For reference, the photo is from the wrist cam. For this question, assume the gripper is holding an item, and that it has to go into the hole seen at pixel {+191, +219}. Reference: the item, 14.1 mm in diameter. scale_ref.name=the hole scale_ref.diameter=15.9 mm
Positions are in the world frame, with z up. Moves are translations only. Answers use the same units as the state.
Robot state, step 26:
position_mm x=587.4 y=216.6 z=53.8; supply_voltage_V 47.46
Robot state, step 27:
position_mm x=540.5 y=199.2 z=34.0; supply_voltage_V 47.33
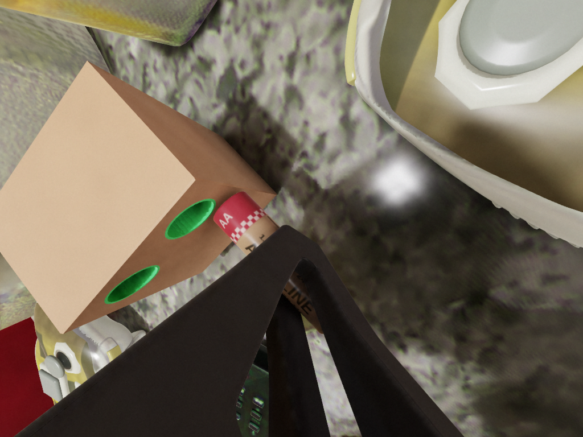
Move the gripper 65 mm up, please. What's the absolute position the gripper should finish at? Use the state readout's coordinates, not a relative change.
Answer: x=540.5 y=199.2 z=99.0

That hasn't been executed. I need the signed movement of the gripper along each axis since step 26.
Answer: x=-46.9 y=-17.4 z=-19.8
